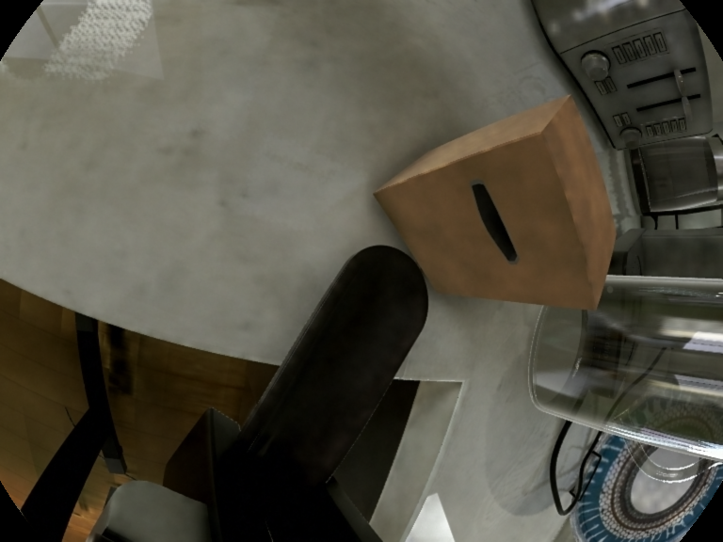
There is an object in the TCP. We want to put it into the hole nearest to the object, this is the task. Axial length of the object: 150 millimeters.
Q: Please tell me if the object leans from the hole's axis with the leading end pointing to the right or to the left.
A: left
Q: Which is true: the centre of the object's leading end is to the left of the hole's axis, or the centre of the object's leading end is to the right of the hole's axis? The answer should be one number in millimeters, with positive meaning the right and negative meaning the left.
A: -10.5
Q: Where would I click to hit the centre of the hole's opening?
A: [494, 225]
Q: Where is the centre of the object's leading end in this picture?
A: [409, 260]
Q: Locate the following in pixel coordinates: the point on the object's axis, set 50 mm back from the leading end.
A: [290, 450]
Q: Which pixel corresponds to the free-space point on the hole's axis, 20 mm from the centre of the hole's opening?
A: [457, 270]
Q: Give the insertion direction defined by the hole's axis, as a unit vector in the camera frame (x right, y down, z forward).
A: [0.68, -0.64, 0.34]
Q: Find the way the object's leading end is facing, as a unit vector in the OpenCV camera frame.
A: [0.51, -0.77, 0.37]
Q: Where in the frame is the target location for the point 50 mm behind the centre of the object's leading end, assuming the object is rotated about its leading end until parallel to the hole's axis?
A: [249, 416]
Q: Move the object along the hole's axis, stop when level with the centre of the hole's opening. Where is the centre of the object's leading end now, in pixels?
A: [465, 201]
